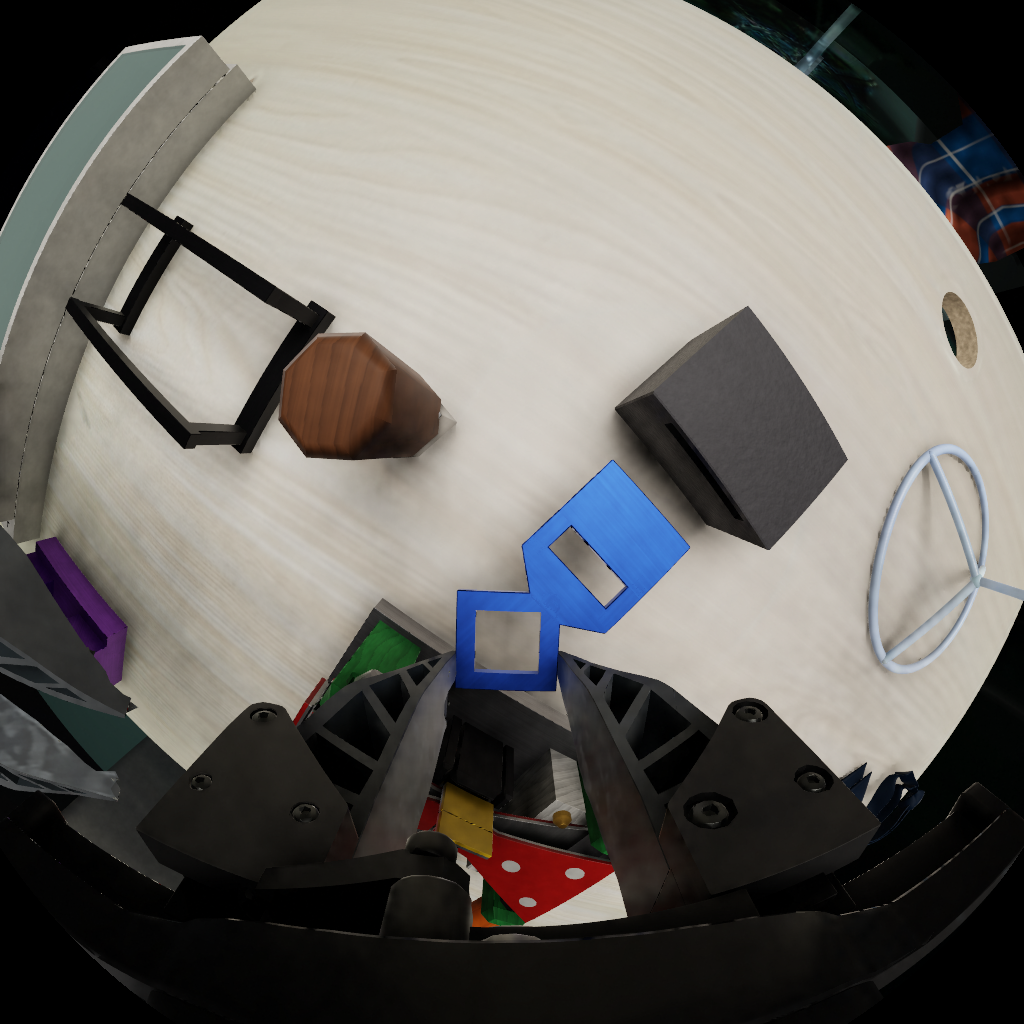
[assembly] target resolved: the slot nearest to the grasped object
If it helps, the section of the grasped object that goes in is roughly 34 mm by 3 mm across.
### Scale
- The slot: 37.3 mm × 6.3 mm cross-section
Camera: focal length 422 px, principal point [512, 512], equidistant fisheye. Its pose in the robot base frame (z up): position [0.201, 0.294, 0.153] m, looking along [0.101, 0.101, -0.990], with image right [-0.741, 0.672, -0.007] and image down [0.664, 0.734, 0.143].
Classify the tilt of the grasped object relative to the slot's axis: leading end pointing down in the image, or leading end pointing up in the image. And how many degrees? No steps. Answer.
Up, 2.8°
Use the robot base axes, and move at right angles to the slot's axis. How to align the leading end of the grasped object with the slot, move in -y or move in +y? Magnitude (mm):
+y, 5 mm
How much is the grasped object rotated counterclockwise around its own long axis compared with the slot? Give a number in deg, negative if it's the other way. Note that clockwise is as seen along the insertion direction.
7.9
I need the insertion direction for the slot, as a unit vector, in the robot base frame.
[-1.00, 0.00, 0.00]
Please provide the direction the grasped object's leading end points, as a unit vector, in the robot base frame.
[-0.99, 0.00, -0.15]
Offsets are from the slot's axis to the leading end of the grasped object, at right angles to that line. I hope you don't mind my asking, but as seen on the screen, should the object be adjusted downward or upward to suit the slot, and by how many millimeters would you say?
Downward, 4 mm
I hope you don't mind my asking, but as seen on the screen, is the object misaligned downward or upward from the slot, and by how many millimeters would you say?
Upward, 4 mm
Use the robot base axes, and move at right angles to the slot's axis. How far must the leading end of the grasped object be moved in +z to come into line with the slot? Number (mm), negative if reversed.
0
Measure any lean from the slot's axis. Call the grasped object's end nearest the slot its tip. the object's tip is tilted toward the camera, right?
no
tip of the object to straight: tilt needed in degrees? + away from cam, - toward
-7.9°
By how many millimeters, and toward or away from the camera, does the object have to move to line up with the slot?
2 mm away from the camera.
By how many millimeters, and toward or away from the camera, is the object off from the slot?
2 mm toward the camera.
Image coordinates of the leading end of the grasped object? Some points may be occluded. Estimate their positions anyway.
[651, 504]
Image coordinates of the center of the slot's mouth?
[706, 473]
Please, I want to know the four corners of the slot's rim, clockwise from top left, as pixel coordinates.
[664, 424], [671, 422], [744, 521], [734, 518]
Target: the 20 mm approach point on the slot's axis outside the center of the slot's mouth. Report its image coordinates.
[657, 519]
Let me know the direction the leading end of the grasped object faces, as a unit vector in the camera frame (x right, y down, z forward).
[0.73, -0.68, 0.04]
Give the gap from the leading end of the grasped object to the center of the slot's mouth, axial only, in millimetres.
19 mm
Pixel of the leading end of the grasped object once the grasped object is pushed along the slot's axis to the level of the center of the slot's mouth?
[697, 461]
